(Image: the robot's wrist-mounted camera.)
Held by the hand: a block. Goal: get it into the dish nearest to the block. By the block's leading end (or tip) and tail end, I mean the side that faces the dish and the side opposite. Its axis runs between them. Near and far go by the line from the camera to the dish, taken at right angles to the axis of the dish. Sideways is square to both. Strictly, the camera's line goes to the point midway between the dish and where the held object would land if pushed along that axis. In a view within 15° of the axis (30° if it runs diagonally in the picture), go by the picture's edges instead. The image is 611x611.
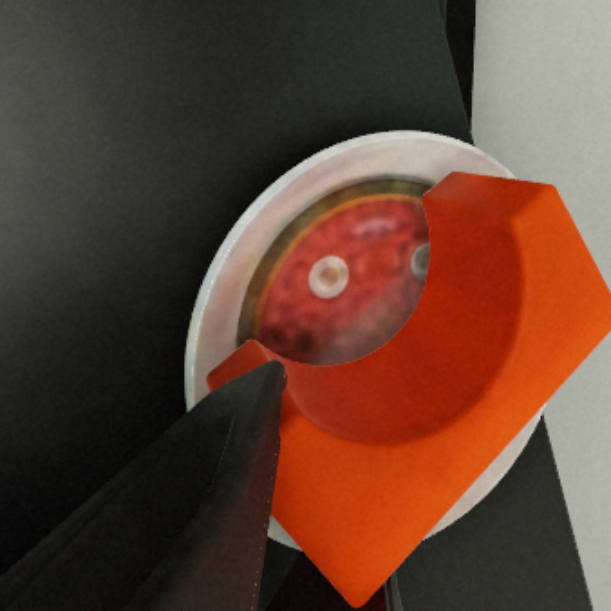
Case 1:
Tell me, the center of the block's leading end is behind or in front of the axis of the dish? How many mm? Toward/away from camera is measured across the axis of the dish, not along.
10.5 mm in front

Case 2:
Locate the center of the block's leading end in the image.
[378, 318]

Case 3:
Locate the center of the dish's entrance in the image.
[406, 343]

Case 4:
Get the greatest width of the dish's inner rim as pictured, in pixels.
422

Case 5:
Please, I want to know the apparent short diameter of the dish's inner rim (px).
342

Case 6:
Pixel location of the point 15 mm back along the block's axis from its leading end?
[416, 347]

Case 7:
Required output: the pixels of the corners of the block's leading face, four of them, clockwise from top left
[200, 375], [452, 167], [515, 275], [294, 487]

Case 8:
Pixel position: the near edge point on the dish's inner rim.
[246, 230]

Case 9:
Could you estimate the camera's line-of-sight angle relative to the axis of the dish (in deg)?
35

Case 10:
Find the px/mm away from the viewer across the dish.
4.1

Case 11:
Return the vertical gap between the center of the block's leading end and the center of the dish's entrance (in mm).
2.8

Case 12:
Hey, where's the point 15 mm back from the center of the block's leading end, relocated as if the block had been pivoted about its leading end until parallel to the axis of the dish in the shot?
[417, 346]

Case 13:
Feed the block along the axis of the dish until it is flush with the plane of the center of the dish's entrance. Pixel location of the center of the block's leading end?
[372, 314]

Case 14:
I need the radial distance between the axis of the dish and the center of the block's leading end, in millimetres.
10.6
